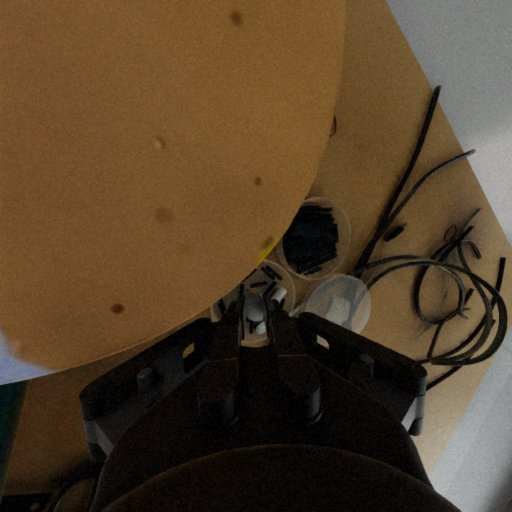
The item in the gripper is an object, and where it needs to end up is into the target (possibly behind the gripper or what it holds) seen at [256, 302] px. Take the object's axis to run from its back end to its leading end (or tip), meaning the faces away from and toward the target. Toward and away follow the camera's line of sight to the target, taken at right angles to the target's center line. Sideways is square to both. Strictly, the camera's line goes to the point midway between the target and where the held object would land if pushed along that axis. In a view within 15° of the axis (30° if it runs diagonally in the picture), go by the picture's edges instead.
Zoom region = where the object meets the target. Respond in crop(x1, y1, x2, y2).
crop(150, 210, 320, 380)
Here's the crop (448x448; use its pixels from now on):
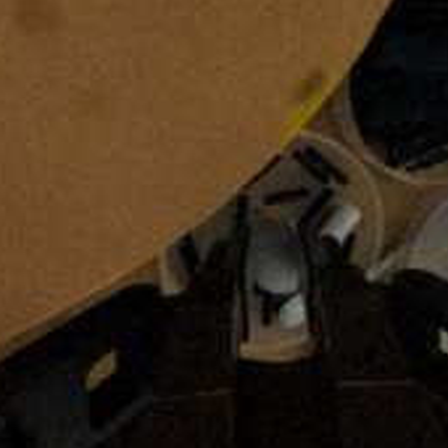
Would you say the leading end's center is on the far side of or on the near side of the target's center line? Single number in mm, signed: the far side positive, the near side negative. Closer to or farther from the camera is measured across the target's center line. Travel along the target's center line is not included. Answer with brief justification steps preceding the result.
Leading end at x=274, y=248, target at x=281, y=245
Gap along the axis ≈ 3.4 mm
Pushed straight in, it lands at x=271, y=244
Its miss has a component of 6.4 px to the near side
Scale that way ≈ 2.26 px/mm
Offset = 6.4 / 2.26 = 2.8 mm
Final answer: -2.8
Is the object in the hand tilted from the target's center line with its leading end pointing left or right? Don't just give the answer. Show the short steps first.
Leading end at x=274, y=248
10 mm back along its center line: x=275, y=264
If it were straight, that would be at x=282, y=260
The difference has a component of 8.5 px left
At about 2.87 px/mm, that's 8.5 / 2.87 = 3.0 mm
Its back end leans asin(3.0 / 10) = 17° that way, so its leading end points right
Final answer: right
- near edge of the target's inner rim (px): x=221, y=155
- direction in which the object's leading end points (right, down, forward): [-0.04, -0.30, 0.95]
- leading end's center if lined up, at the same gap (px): x=283, y=249
